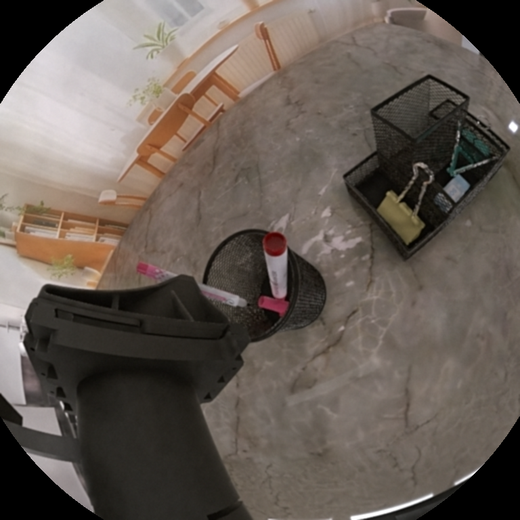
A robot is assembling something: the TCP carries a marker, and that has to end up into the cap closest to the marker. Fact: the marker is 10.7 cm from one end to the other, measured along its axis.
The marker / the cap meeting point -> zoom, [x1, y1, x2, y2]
[200, 260, 300, 360]
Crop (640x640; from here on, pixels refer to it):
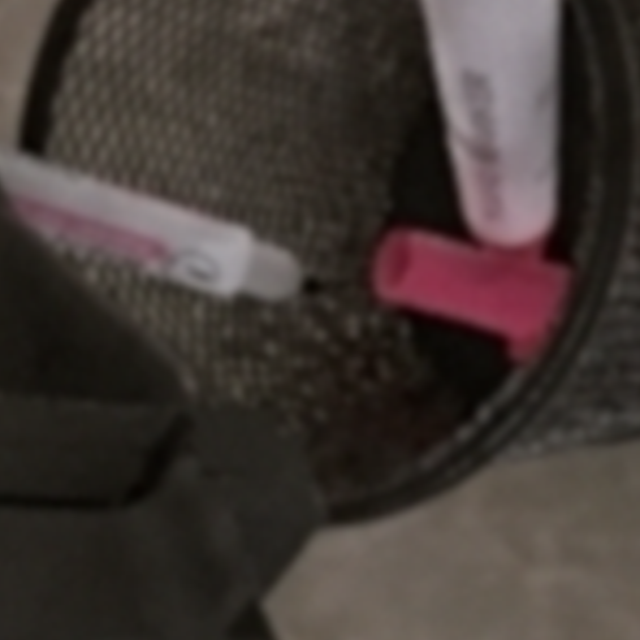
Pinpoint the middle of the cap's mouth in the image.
(393, 262)
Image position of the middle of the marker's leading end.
(327, 290)
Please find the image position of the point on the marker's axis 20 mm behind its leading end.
(205, 252)
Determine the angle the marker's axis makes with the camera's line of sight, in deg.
63.9
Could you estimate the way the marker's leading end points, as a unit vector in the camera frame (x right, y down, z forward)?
[0.84, 0.35, 0.41]
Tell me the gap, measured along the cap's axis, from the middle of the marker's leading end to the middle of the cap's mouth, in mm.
9
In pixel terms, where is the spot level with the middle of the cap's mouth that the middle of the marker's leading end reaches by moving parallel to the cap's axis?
(381, 304)
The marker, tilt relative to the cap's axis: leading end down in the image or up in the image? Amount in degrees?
1.2° down
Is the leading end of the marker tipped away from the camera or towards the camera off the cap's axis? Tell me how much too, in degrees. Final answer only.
1.6° towards
